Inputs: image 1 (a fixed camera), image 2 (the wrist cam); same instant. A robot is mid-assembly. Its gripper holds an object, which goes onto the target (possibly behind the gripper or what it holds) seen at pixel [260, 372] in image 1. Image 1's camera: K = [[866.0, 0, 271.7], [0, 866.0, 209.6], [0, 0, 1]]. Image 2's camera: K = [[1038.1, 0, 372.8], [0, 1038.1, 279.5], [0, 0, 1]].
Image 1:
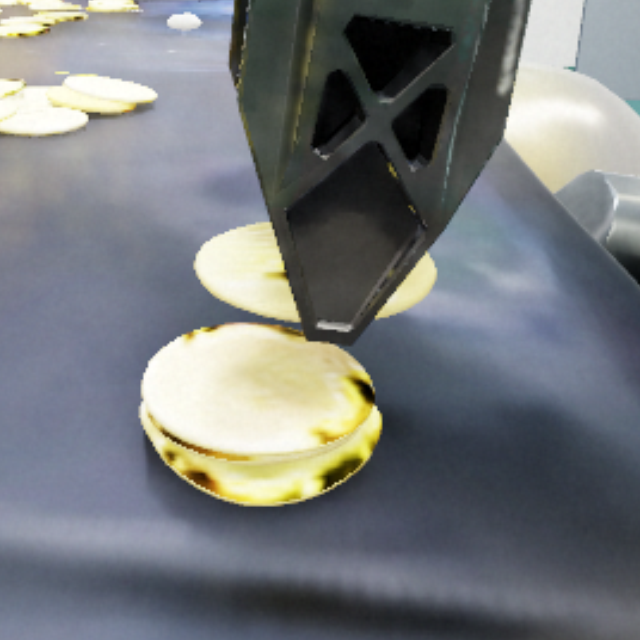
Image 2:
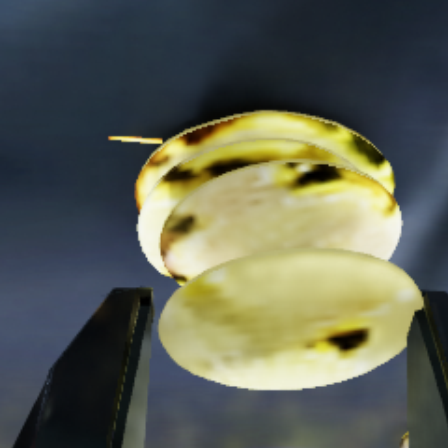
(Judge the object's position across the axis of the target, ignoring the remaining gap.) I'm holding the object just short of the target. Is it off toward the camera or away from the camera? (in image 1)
It's off away from the camera.
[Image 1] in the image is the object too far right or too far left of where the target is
too far right
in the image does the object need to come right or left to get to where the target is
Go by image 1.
left
